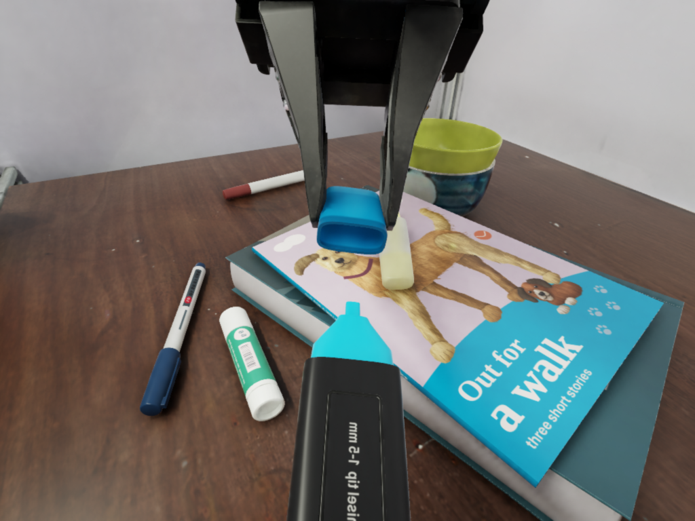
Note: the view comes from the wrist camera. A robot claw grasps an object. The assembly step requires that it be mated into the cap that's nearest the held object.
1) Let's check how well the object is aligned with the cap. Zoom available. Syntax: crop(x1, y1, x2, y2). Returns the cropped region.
crop(240, 210, 440, 410)
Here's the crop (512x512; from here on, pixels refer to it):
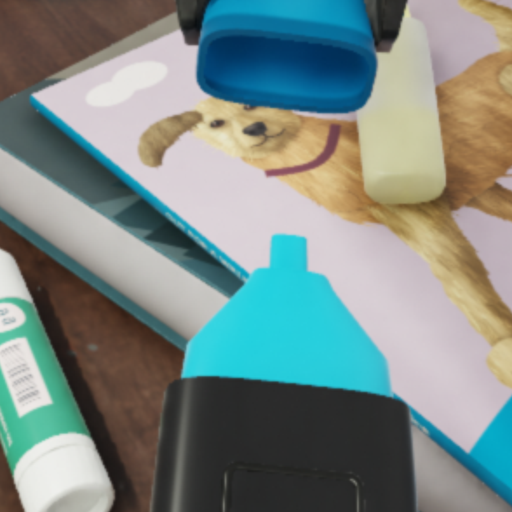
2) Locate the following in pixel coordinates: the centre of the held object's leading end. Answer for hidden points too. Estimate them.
[288, 235]
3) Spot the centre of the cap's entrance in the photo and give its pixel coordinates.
[286, 72]
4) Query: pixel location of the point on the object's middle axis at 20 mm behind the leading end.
[285, 371]
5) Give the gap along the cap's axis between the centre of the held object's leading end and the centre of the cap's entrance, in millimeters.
29.4
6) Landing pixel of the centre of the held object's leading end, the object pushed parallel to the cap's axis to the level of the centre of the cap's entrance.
[288, 103]
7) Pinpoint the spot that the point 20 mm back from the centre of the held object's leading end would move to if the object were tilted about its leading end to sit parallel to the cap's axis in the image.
[289, 357]
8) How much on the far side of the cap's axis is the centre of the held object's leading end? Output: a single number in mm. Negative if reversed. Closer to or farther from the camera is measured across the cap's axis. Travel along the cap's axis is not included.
5.8
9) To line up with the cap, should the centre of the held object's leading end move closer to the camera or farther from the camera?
Closer
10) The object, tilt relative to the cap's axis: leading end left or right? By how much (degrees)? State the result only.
1° right
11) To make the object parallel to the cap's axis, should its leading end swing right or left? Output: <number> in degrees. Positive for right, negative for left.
-1
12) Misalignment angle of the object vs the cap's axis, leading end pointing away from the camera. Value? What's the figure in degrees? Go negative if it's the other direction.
-8
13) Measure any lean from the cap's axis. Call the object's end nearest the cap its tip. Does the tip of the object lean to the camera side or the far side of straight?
It leans to the camera side, by 8°.
